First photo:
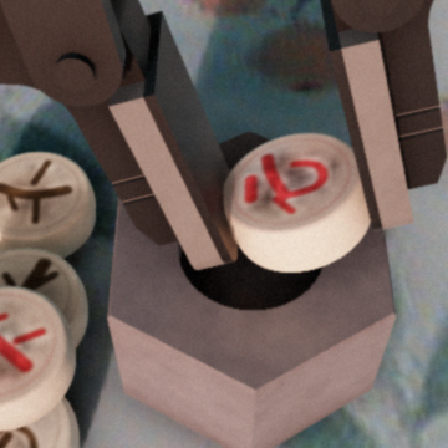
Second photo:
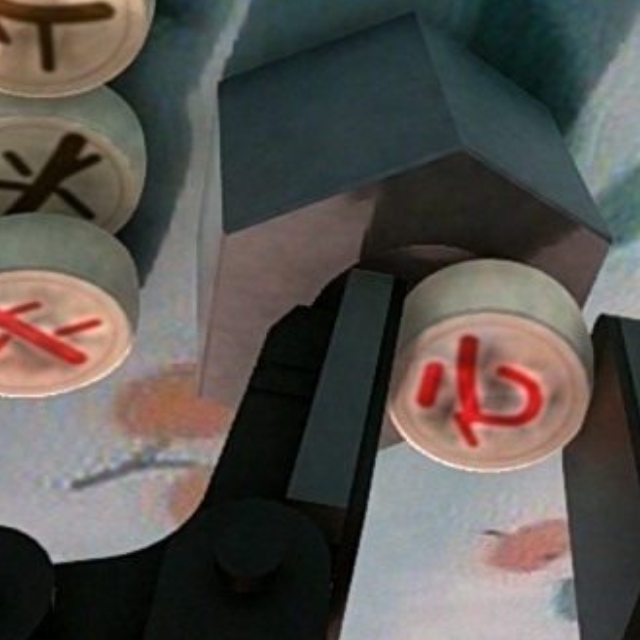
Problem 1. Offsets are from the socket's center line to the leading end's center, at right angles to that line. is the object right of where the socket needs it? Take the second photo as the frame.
yes
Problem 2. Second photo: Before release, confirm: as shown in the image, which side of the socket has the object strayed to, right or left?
Right
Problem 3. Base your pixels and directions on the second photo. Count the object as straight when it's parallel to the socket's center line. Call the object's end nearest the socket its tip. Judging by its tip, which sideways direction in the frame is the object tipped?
Right
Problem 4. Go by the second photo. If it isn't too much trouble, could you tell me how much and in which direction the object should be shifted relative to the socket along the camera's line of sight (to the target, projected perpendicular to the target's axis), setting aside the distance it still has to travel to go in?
2 mm toward the camera
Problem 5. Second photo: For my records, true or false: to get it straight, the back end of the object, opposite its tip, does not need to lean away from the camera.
False
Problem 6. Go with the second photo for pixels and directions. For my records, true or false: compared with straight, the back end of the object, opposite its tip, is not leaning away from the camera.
True
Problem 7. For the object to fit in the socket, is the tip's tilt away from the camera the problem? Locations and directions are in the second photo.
Yes
